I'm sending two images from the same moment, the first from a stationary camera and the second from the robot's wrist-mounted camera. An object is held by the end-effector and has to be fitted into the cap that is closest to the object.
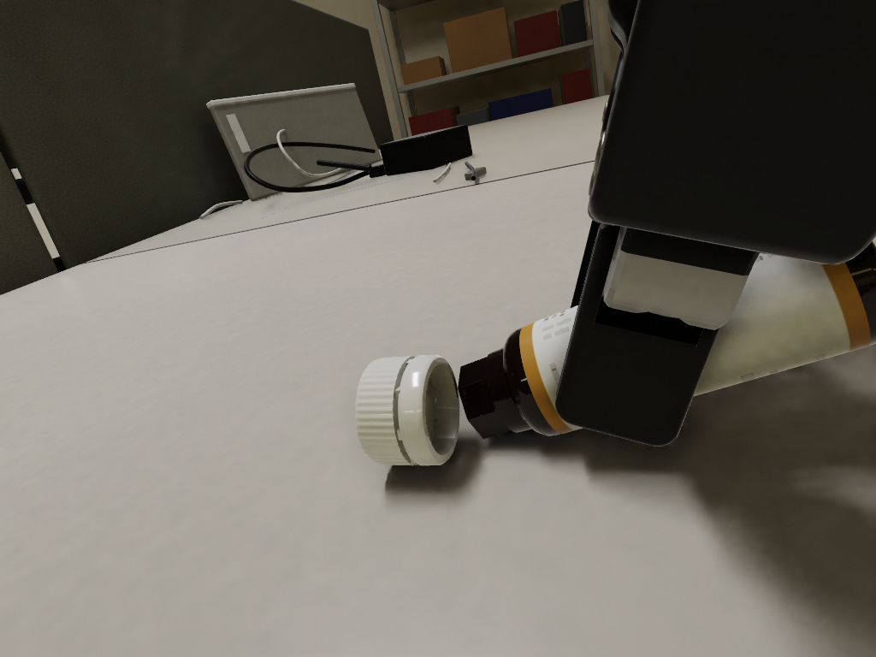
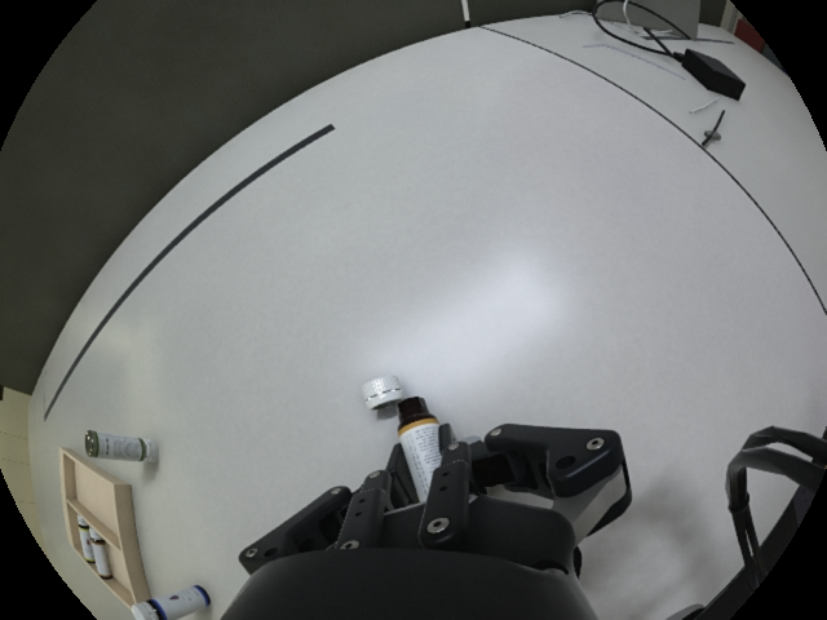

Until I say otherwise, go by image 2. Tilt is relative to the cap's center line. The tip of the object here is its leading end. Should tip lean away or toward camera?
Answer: toward
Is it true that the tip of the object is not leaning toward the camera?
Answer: Yes
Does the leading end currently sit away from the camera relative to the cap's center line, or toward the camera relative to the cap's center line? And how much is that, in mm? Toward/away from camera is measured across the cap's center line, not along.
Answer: 3 mm away
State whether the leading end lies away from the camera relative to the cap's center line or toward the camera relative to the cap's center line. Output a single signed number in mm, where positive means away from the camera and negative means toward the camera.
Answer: 3
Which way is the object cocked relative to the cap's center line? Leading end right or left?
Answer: Right
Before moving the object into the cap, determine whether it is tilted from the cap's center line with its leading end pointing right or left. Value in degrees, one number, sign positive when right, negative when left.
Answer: 1.7
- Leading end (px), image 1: (477, 401)
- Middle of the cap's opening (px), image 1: (442, 409)
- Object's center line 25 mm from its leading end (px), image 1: (582, 366)
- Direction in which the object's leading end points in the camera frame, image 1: [-0.84, 0.35, 0.42]
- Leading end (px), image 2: (409, 403)
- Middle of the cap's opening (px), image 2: (387, 404)
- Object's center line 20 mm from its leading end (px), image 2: (420, 433)
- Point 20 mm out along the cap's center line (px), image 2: (398, 436)
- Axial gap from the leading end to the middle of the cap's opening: 4 mm
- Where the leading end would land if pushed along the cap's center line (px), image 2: (407, 398)
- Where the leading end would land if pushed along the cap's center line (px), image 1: (462, 401)
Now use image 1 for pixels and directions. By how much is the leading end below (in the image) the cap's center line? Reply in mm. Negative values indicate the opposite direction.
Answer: -2
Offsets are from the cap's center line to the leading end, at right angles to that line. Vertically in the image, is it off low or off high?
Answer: High
